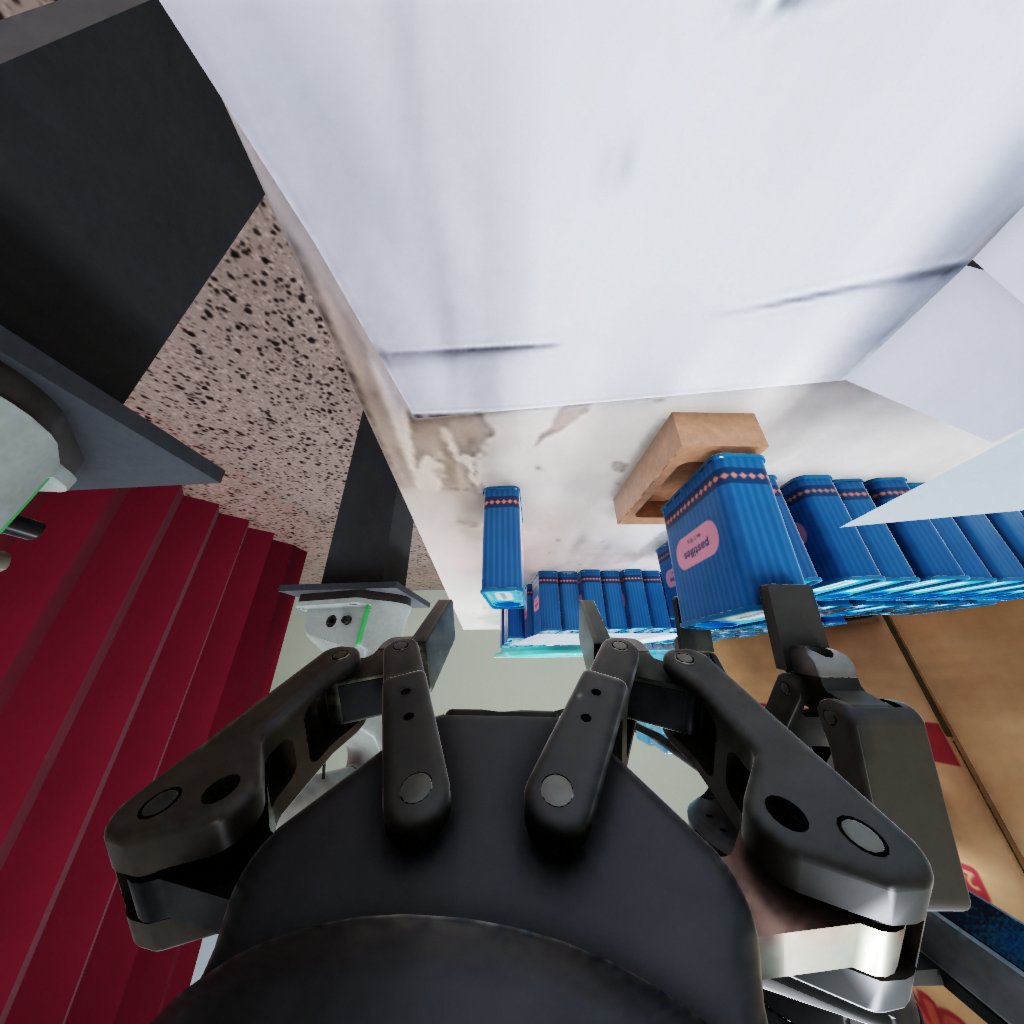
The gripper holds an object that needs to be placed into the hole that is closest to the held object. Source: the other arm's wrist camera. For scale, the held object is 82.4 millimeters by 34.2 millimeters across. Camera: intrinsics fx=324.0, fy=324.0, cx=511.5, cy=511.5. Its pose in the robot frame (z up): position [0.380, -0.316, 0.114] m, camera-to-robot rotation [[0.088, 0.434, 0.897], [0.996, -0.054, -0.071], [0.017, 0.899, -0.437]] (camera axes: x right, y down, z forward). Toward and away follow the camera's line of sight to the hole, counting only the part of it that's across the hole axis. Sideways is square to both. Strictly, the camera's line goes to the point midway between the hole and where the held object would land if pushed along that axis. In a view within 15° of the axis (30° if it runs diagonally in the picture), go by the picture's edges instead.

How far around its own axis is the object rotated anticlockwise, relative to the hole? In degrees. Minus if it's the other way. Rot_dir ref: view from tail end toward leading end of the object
1.8
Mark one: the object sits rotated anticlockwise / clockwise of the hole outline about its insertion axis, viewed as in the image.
anticlockwise
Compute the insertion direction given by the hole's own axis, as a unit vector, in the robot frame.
[0.00, 0.00, -1.00]
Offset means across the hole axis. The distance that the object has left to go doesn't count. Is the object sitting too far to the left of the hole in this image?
No
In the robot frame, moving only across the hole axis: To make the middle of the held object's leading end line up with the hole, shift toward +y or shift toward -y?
-y
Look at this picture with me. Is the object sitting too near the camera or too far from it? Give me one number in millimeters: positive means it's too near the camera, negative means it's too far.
+9 mm
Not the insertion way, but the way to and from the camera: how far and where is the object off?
9 mm too close to the camera
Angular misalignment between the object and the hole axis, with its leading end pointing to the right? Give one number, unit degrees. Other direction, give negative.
3.3
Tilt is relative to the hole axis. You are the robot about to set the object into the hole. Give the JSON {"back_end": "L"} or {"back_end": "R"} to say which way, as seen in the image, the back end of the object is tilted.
{"back_end": "L"}
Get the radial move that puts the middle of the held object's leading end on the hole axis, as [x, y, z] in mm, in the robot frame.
[17.0, -12.0, 0.0]
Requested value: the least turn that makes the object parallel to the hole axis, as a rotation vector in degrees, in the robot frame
[-4, 0, 0]
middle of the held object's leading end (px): (705, 487)
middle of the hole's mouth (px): (677, 493)
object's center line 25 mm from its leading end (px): (712, 518)
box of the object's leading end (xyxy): [661, 452, 764, 512]
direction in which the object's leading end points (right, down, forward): [0.05, -0.90, 0.43]
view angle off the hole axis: 64.8°
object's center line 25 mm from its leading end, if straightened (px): (715, 518)
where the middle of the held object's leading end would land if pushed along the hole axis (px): (703, 481)
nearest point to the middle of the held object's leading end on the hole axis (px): (679, 499)
